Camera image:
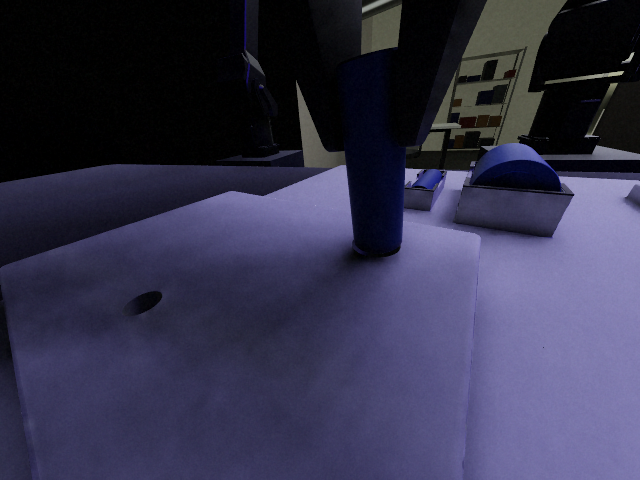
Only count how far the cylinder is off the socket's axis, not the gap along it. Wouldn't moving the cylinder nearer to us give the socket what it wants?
No
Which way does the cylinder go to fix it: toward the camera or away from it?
Away from the camera, 2.0 mm.
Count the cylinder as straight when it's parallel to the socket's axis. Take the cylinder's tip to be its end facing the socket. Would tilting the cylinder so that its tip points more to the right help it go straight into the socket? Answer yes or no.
no
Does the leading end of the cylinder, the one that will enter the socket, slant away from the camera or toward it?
away
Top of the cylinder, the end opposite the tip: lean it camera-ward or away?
Away
